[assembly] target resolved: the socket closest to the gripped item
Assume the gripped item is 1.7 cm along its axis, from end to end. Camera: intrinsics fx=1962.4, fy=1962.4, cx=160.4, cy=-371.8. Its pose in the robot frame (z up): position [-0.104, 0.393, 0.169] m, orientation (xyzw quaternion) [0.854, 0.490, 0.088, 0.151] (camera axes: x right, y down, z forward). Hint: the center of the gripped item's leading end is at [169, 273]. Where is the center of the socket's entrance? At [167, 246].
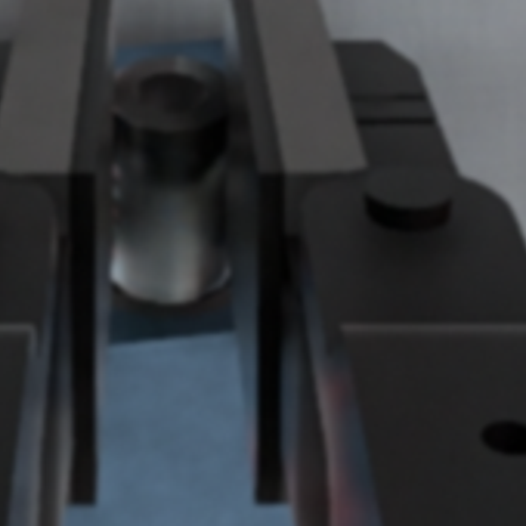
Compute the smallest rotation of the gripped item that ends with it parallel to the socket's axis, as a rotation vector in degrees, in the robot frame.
[0, 0, 0]
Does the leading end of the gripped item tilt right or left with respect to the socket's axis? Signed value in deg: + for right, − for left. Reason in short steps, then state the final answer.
Leading end at [169, 273]
10 mm back along its center line: [170, 169]
If it were straight, that would be at [169, 168]
The difference has a component of 0.5 px right
At about 12.67 px/mm, that's 0.5 / 12.67 = 0.0 mm
Its back end leans asin(0.0 / 10) = 0° that way
Final answer: 0
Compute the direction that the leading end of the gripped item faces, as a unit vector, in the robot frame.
[0.86, -0.51, -0.01]
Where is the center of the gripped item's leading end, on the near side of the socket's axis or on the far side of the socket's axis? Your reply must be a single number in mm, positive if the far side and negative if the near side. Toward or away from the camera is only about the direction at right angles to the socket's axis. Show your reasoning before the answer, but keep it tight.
Leading end at [169, 273], socket at [167, 246]
Gap along the axis ≈ 1.6 mm
Pushed straight in, it lands at [169, 290]
Its miss has a component of 43.3 px to the near side
Scale that way ≈ 7.9 px/mm
Offset = 43.3 / 7.9 = 5.5 mm
Final answer: -5.5
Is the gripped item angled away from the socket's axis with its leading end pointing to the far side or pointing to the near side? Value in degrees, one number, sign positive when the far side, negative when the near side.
+1
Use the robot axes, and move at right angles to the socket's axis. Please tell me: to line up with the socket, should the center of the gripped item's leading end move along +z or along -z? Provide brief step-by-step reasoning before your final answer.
Move right ≈ -0.1 mm, along [0.50, 0.86, 0.01]
Move to the far side ≈ 5.5 mm, along [0.00, 0.01, -1.00]
z: -0.1 × 0.01 + 5.5 × -1.0 = -5.5 mm
Final answer: -z
